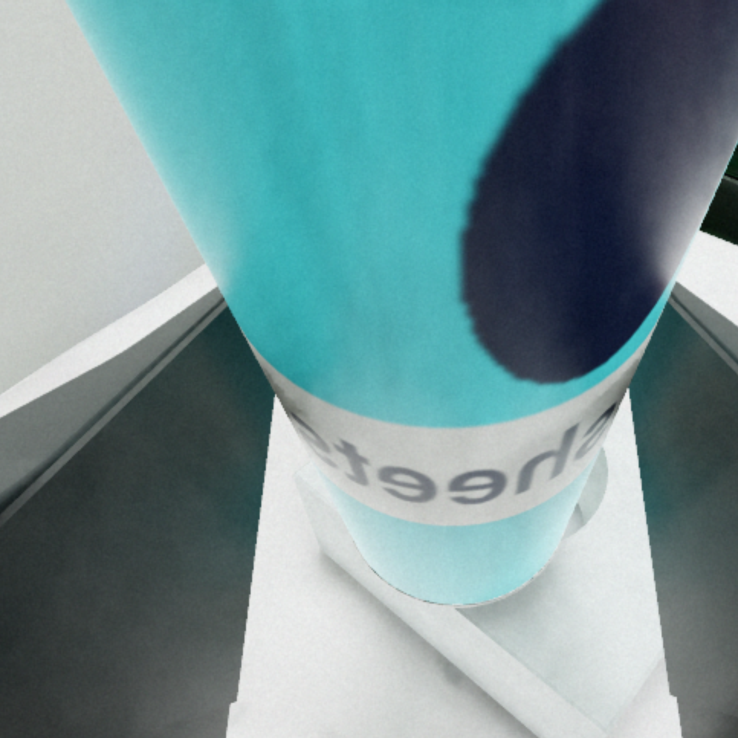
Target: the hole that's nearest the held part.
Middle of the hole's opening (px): (507, 461)
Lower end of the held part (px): (457, 497)
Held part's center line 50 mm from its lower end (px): (454, 408)
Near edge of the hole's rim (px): (501, 551)
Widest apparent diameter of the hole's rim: 203 px
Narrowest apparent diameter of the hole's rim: 165 px
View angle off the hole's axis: 35°
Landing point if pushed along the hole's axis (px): (457, 515)
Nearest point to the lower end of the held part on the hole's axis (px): (509, 442)
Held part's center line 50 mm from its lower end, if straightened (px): (460, 375)
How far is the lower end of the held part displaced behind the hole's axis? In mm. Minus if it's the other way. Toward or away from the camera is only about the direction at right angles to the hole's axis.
-21.2
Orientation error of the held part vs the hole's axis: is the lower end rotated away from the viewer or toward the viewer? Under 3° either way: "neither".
Away
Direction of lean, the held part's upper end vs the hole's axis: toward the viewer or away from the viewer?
Toward
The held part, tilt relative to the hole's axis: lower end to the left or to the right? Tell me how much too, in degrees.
Right, 1°
